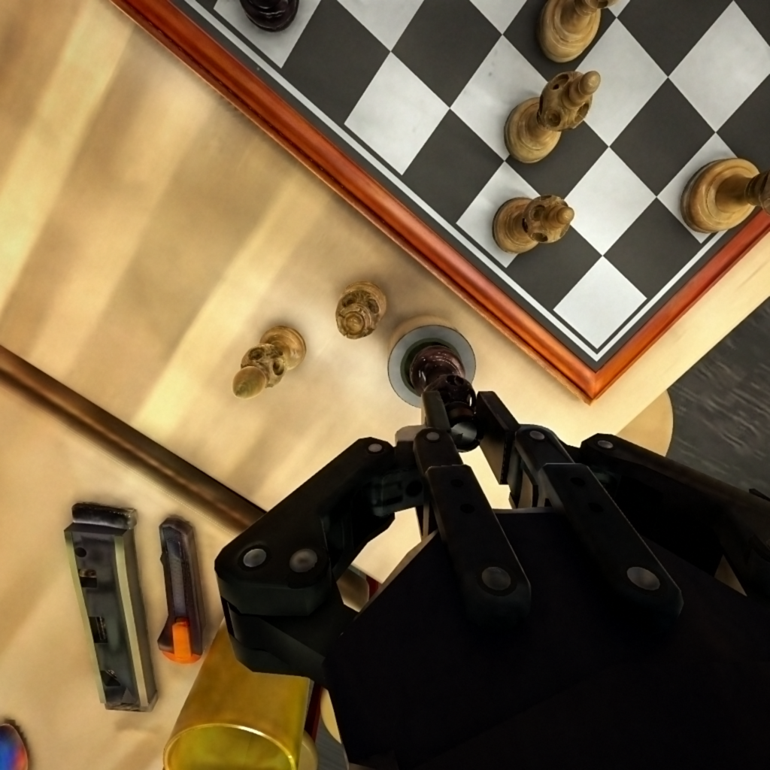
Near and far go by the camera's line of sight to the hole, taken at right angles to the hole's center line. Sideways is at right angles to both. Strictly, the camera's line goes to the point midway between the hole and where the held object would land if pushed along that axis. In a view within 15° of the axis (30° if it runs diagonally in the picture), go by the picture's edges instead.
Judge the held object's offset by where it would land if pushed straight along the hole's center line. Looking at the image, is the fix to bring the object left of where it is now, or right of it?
The fix is to bring it left.
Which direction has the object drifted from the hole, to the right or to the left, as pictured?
It has drifted to the right.
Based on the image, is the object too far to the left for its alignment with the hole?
No
